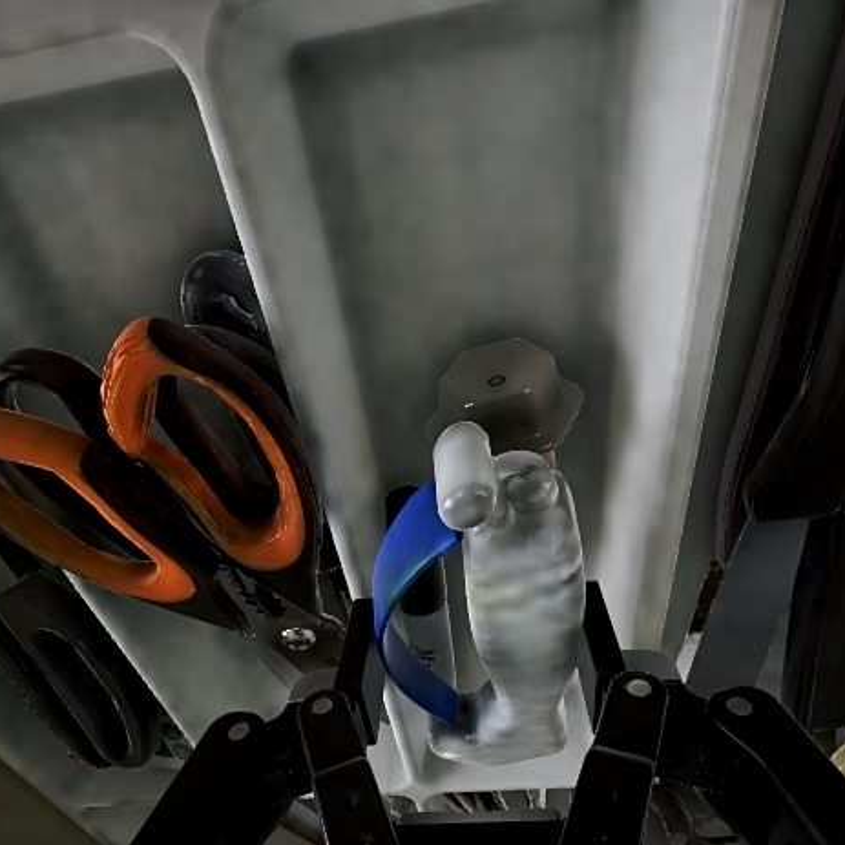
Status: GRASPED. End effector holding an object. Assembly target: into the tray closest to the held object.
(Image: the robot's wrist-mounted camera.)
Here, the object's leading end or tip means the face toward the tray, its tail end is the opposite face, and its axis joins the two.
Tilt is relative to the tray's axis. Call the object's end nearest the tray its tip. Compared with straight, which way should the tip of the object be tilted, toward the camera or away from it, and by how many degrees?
Away from the camera, 8°
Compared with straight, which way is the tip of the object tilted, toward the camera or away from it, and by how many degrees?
Toward the camera, 8°
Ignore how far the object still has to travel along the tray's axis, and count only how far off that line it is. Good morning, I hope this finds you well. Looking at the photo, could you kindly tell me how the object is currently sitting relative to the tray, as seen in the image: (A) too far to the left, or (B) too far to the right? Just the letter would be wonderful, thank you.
A
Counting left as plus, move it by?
-8.7 mm
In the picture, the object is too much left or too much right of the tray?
Too much left
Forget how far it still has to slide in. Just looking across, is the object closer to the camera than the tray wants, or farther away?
farther away
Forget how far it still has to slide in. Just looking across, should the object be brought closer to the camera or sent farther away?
closer
